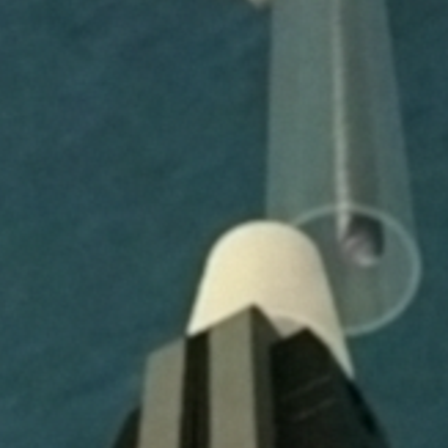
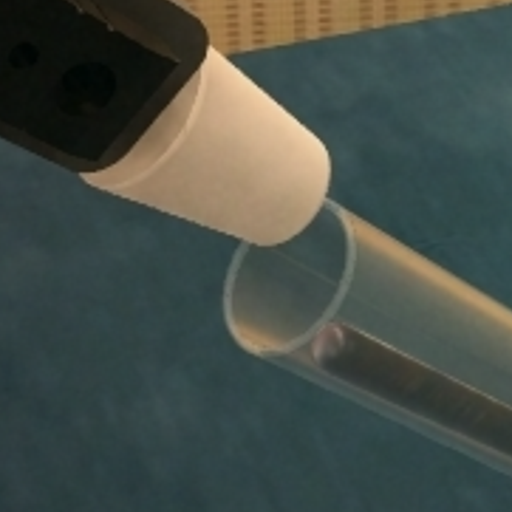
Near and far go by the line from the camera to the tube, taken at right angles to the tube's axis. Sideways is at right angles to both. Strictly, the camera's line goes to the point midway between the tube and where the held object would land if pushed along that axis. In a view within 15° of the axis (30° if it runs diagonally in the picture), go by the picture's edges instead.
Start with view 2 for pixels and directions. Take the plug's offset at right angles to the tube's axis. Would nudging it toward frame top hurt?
Yes
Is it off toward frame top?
Yes
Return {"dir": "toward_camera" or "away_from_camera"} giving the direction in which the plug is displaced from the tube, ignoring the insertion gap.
{"dir": "away_from_camera"}
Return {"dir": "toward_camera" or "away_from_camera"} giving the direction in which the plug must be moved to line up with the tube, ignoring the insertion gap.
{"dir": "toward_camera"}
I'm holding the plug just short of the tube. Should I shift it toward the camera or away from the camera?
I should shift it toward the camera.
